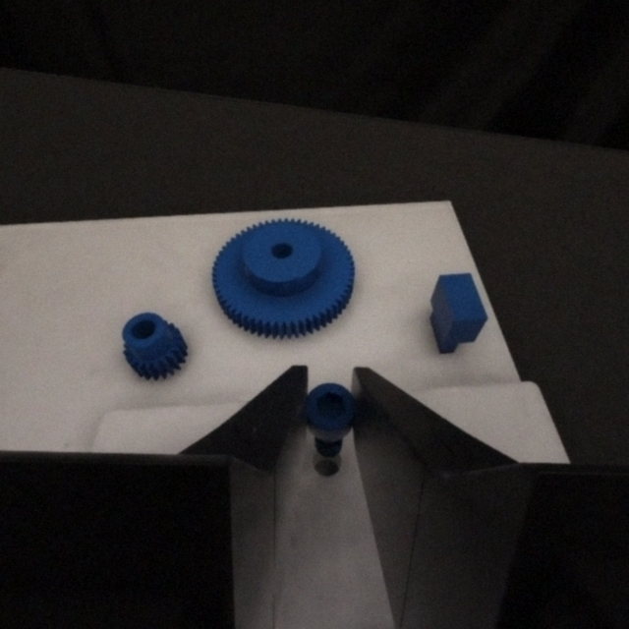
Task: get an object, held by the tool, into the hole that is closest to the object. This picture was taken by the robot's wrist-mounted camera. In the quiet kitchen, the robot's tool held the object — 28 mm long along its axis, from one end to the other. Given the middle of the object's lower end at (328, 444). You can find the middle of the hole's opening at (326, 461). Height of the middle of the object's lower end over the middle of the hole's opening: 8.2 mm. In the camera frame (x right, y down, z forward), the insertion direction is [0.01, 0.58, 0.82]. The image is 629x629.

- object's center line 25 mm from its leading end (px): (330, 410)
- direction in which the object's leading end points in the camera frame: [0.01, 0.59, 0.81]
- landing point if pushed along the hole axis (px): (328, 452)
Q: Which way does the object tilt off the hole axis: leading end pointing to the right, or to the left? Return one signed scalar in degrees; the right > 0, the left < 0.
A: +0.2
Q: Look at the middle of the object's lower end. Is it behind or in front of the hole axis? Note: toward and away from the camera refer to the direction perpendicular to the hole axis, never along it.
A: behind
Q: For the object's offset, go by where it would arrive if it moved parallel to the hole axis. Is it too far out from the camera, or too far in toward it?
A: Too far out from the camera, 2.8 mm.
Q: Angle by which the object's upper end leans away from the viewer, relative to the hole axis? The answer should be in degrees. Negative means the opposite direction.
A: +0.9
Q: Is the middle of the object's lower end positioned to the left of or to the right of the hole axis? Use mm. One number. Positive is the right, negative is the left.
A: +0.3
